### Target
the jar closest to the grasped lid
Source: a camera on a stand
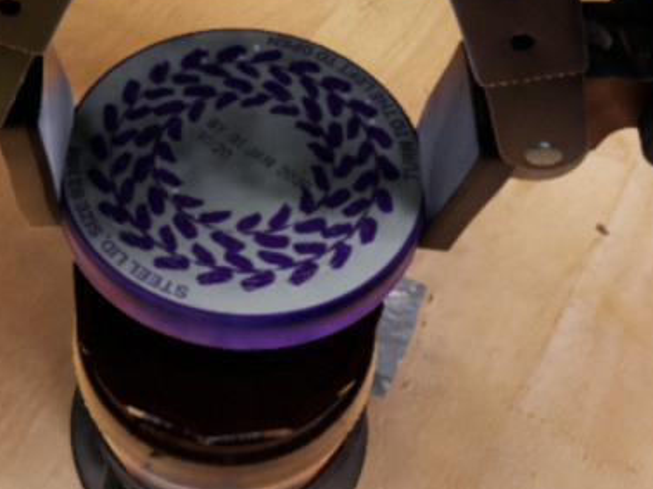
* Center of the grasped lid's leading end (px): (242, 183)
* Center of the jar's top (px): (227, 283)
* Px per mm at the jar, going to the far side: 4.9
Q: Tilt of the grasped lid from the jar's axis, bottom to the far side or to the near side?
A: Near side
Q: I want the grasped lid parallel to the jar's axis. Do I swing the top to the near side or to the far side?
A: Near side
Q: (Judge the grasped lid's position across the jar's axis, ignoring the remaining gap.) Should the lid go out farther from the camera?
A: No
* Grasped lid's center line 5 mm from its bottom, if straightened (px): (243, 169)
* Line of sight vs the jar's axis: 22°
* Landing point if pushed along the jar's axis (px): (240, 214)
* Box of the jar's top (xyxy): [74, 150, 382, 436]
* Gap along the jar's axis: 12.5 mm
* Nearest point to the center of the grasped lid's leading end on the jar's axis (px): (229, 256)
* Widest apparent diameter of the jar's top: 309 px
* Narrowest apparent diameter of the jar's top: 284 px
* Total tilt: 6°
